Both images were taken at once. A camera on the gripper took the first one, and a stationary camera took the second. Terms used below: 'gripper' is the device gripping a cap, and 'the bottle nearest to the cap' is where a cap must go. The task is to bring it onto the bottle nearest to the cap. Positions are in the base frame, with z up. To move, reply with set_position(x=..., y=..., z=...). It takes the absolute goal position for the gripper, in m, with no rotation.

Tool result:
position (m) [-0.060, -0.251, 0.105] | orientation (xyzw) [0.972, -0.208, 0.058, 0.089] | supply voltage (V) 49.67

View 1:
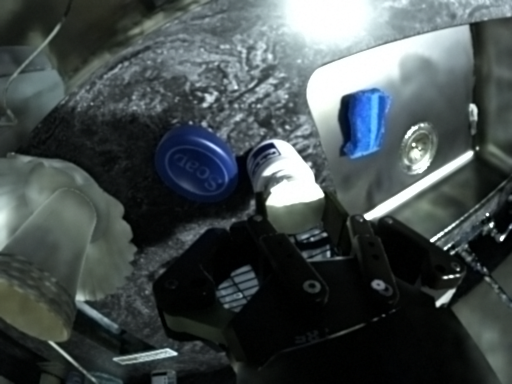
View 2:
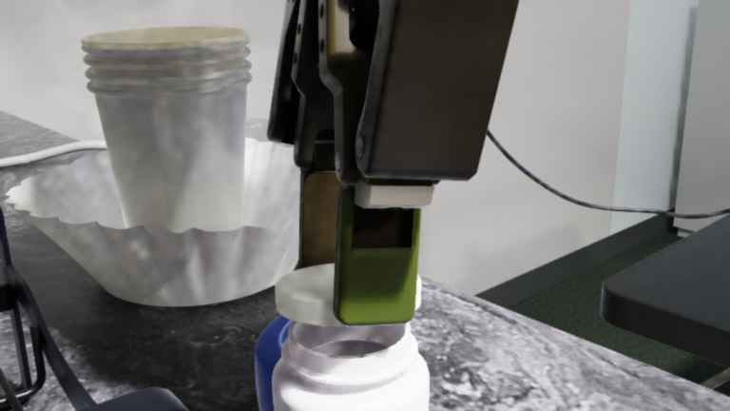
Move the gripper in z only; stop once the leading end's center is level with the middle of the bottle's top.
set_position(x=-0.060, y=-0.251, z=0.097)

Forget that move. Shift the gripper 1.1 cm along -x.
set_position(x=-0.071, y=-0.251, z=0.105)
